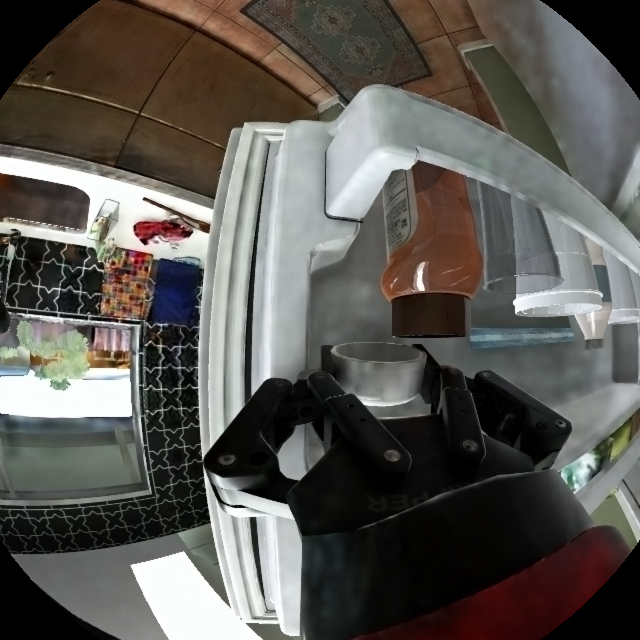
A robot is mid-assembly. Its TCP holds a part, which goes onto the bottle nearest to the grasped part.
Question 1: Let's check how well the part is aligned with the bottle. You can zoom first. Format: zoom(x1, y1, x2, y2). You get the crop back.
zoom(270, 230, 560, 520)
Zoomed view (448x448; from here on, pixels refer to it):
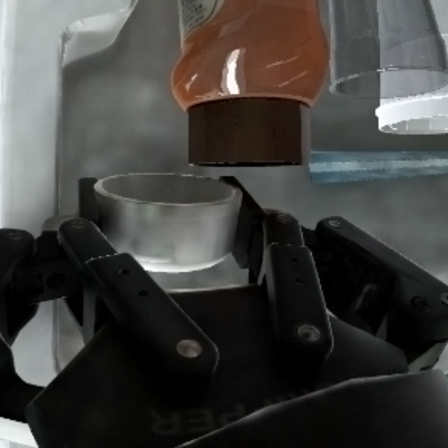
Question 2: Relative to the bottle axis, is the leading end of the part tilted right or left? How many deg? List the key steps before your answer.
Leading end at [168, 186]
20 mm back along its center line: [164, 238]
If it were straight, that would be at [166, 241]
The difference has a component of 3.2 px left
At about 2.68 px/mm, that's 3.2 / 2.68 = 1.2 mm
Its rear end leans asin(1.2 / 20) = 3° that way, so its leading end points right
Final answer: 3° right
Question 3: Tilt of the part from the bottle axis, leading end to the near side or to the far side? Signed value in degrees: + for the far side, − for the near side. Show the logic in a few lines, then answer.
If it were straight, the part would be seen about 91° from end-on
It's seen about 102° from end-on
Its rear end leans 102 - 91 = 11° to the far side, so its leading end points to the near side
Final answer: -11
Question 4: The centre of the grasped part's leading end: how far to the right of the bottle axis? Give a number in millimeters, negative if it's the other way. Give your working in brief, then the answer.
Leading end at [168, 186], bottle at [248, 165]
Gap along the axis ≈ 7.9 mm
Pushed straight on, it lands at [168, 164]
Its miss has a component of 80.4 px left
Scale that way ≈ 2.66 px/mm
Offset = 80.4 / 2.66 = 30.2 mm
Final answer: -30.2
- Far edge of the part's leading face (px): [175, 173]
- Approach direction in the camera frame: [0.02, -1.00, 0.09]
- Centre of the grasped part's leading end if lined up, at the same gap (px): [248, 186]
